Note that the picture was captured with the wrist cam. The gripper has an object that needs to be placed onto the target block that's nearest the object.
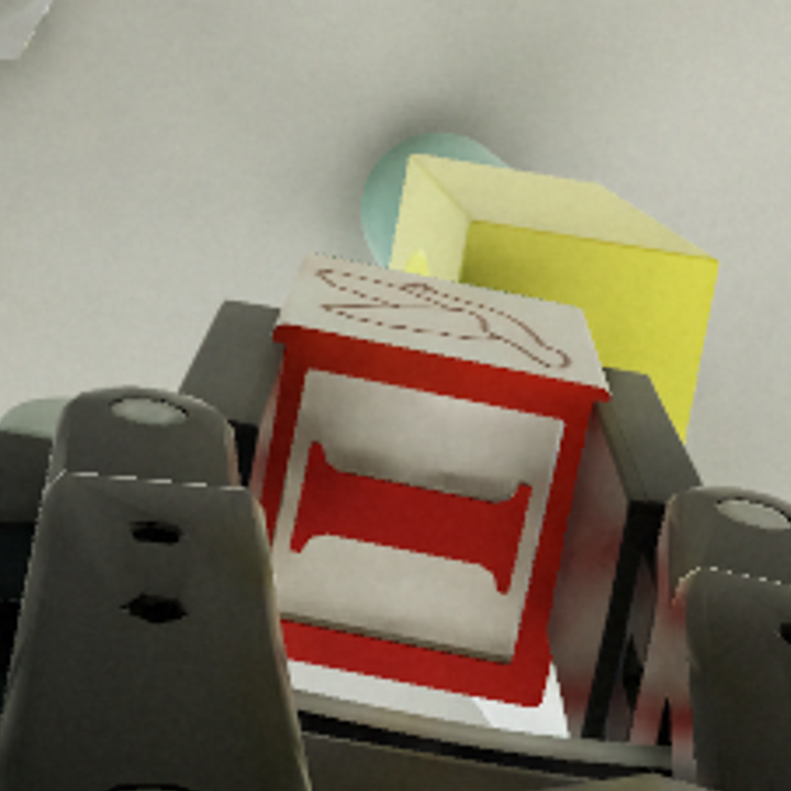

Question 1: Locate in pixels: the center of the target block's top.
[574, 366]
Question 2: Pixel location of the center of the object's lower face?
[415, 415]
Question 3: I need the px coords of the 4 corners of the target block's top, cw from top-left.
[470, 218], [724, 259], [673, 510], [422, 475]
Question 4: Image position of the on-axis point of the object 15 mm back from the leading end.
[413, 463]
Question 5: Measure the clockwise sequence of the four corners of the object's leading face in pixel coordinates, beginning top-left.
[303, 249], [585, 307], [525, 578], [248, 522]
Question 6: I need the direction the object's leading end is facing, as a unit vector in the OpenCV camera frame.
[0.01, -0.13, 0.99]
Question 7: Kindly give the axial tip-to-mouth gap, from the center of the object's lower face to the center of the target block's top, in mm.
11.3
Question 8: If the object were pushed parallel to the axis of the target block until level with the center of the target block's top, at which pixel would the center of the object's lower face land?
[403, 387]
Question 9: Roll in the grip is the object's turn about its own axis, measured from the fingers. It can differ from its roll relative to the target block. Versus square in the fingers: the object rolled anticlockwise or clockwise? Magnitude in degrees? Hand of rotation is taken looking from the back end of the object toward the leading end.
1° clockwise
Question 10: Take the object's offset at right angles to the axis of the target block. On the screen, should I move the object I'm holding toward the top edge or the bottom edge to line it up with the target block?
top
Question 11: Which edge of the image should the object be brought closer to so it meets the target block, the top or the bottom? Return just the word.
top
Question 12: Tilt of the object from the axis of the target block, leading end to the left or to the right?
right
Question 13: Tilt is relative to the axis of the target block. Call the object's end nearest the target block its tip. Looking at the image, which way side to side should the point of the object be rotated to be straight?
Left
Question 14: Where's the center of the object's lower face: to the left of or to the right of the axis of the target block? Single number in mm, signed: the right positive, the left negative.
-19.3
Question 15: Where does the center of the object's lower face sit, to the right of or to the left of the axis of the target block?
left
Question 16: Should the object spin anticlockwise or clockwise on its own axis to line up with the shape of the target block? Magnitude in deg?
1° anticlockwise
